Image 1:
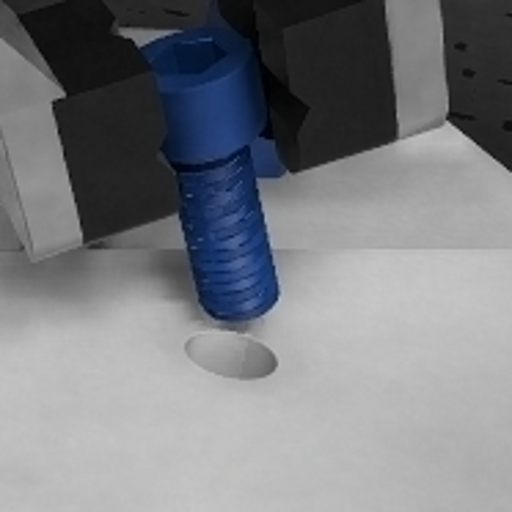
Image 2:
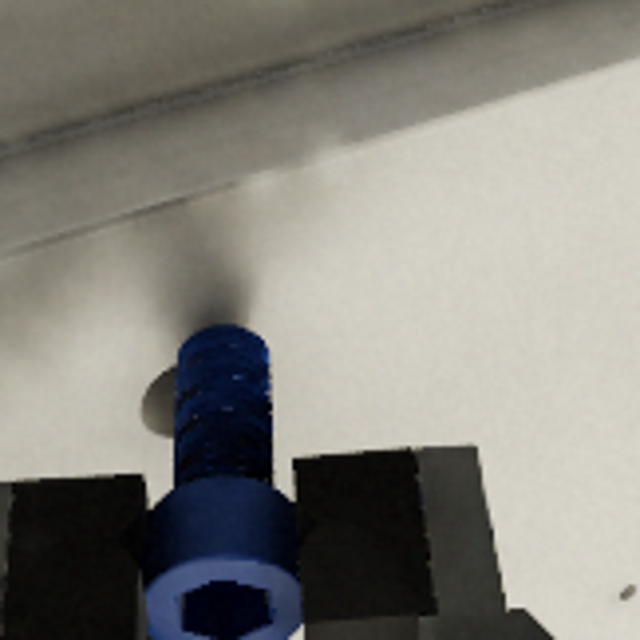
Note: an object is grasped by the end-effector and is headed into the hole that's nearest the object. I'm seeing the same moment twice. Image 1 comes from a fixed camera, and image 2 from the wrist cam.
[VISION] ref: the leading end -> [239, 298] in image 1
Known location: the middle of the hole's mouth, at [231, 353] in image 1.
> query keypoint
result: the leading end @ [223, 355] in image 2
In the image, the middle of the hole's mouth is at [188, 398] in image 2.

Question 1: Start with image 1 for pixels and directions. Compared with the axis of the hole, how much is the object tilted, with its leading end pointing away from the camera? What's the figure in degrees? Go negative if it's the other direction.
10

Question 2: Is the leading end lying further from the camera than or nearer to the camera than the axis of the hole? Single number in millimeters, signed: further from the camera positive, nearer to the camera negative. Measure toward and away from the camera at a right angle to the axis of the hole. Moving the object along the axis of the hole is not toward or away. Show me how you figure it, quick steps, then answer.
Image 1: leading end at [239, 298], hole at [231, 353]
Image 2: leading end at [223, 355], hole at [188, 398]
Let g be the gap along the axis, d the offset away from image 1's camera, and s the offset to the right in image 1
s ≈ -0.3 mm
In image 1 it looks 5.7 mm out along the axis: 0.87 g + 0.49 d = 5.7
In image 2 it looks -1.8 mm out along the axis: 0.72 g - 0.51 d + 0.47 s = -1.8
Solving: g = 2.6 mm, d = 7.0 mm
Answer: 7.0
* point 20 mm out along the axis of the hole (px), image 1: [270, 172]
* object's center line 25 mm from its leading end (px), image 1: [192, 88]
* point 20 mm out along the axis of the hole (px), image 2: [276, 549]
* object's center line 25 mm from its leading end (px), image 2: [224, 576]
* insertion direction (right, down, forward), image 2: [-0.47, -0.56, 0.68]
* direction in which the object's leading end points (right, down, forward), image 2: [-0.10, -0.63, 0.77]
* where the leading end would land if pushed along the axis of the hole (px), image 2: [212, 337]
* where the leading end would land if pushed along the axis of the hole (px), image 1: [235, 320]
